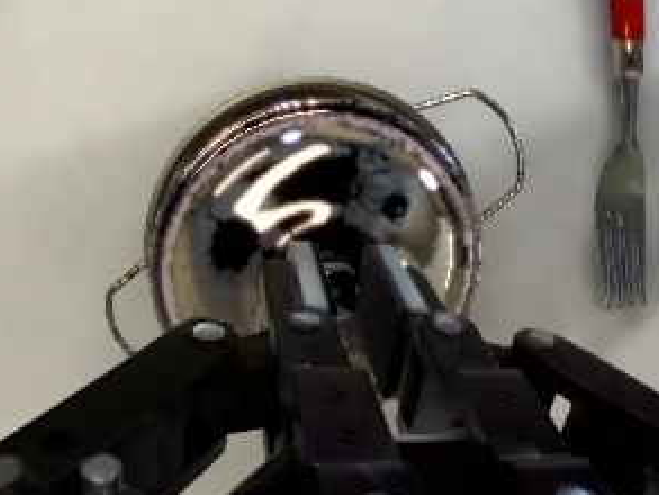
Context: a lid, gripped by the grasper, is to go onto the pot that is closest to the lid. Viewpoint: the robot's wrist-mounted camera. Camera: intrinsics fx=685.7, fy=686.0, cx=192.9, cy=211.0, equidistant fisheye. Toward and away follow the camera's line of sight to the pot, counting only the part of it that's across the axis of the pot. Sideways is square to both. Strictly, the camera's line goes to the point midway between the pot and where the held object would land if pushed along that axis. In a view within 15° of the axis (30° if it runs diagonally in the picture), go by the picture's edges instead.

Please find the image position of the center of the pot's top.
[315, 249]

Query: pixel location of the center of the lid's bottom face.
[321, 271]

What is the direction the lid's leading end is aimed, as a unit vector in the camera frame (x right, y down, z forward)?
[0.02, -0.24, 0.97]

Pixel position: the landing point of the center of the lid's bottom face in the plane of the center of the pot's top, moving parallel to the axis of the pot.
[319, 266]

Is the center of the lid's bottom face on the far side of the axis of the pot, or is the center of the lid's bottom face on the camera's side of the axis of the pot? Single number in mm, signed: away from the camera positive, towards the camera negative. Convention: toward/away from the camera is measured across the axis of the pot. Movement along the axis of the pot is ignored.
5

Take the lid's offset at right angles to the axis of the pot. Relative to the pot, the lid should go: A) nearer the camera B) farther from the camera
A

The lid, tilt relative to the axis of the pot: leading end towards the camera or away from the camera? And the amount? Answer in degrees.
2 deg towards
